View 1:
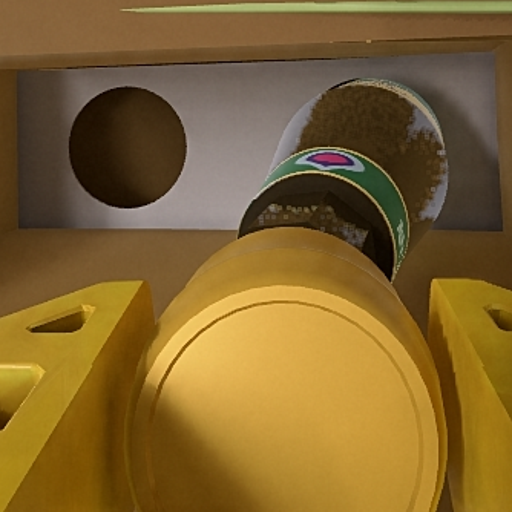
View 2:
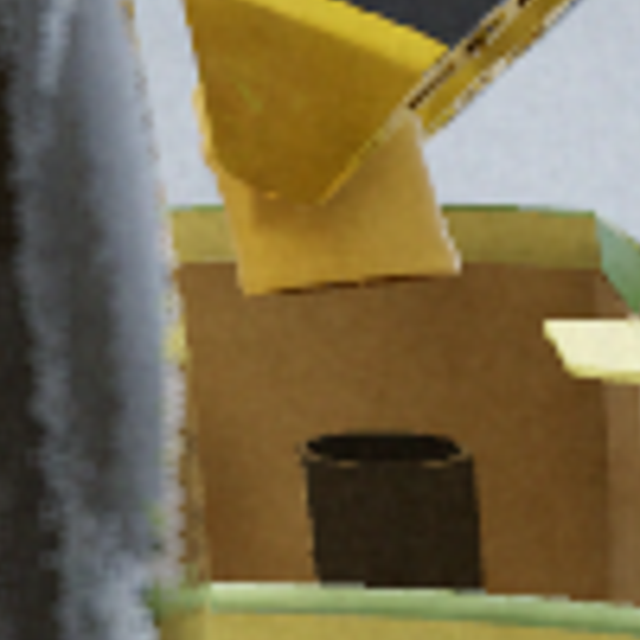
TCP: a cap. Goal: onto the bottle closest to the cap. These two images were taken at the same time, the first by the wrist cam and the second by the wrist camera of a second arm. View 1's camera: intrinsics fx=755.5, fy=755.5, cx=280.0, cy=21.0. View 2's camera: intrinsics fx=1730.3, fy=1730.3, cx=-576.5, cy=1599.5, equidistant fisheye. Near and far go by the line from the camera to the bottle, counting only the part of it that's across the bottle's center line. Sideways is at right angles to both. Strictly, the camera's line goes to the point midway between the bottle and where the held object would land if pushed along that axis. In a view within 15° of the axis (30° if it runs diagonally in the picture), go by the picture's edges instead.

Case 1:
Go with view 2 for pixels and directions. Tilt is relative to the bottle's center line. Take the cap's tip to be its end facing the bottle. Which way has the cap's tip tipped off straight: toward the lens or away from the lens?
Toward the lens, by 10°.
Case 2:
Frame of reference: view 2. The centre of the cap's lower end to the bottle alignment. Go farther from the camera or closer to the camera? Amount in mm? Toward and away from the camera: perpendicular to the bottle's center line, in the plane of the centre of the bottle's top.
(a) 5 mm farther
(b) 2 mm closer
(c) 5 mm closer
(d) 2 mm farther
c
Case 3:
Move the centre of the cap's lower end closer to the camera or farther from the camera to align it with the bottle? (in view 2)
Closer
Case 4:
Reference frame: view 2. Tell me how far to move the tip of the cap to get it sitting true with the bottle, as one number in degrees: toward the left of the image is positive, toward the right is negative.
6°
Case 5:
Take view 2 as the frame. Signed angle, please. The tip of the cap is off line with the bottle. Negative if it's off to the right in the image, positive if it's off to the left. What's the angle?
-6°
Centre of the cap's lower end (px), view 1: (289, 349)
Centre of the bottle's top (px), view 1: (287, 300)
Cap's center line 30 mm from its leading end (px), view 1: (284, 430)
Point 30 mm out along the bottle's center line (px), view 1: (247, 371)
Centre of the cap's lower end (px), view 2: (353, 284)
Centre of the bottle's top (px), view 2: (383, 447)
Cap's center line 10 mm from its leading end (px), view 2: (335, 221)
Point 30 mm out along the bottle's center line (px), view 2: (357, 258)
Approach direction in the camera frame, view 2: [0.32, 0.65, 0.69]
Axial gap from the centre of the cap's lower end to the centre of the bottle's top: 25 mm
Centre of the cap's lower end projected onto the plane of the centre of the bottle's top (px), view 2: (375, 440)
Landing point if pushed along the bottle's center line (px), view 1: (316, 293)
